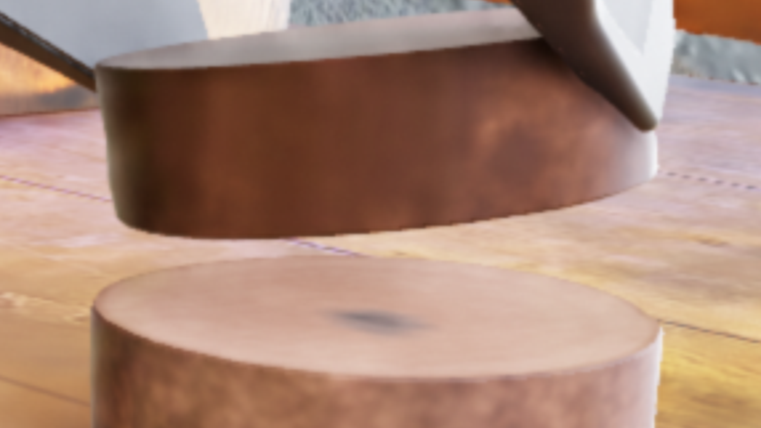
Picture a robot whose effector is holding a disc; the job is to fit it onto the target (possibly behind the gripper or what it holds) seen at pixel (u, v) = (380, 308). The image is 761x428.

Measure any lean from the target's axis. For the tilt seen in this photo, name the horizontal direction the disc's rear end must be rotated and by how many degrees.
Right, 9°
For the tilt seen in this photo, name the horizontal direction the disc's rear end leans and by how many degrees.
Left, 9°
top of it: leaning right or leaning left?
left
